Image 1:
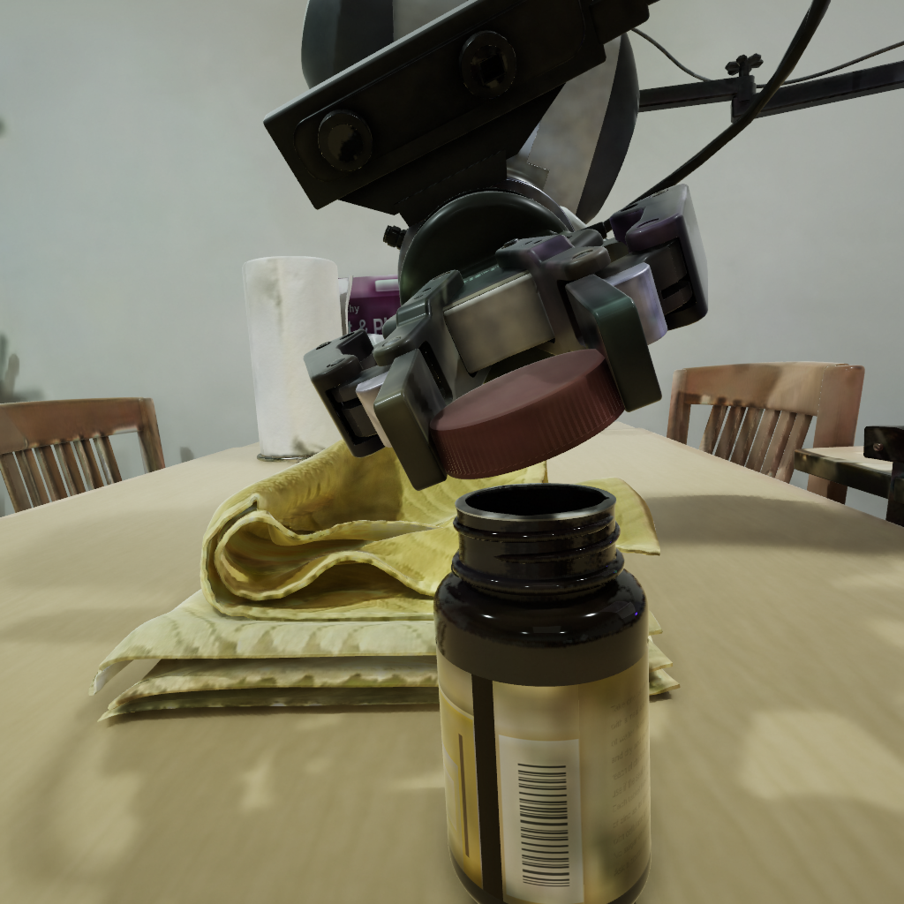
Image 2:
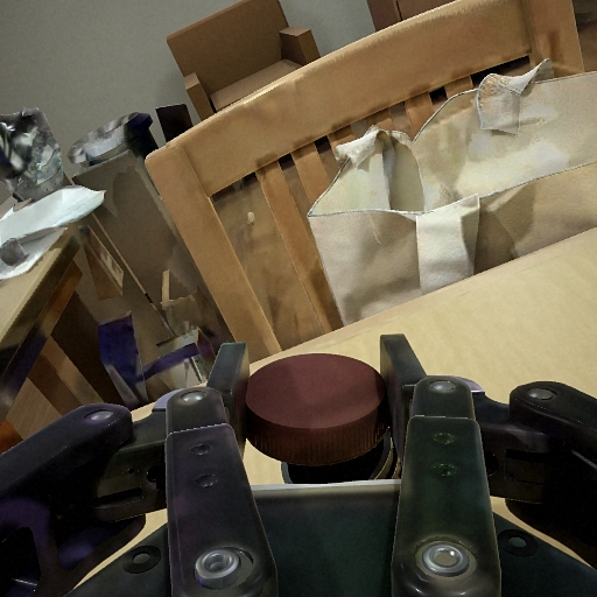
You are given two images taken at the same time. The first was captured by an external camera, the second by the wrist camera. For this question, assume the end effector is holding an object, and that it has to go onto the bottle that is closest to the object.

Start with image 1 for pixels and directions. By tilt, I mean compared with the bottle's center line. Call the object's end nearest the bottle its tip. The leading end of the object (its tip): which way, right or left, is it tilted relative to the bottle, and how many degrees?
Right, 19°
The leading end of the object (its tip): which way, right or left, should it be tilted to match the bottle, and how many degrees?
Left, 19°
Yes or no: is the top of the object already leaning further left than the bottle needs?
yes
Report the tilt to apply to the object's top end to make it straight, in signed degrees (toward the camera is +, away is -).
-11°
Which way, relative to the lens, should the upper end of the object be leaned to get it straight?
Away from the lens
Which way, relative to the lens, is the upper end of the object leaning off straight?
Toward the lens
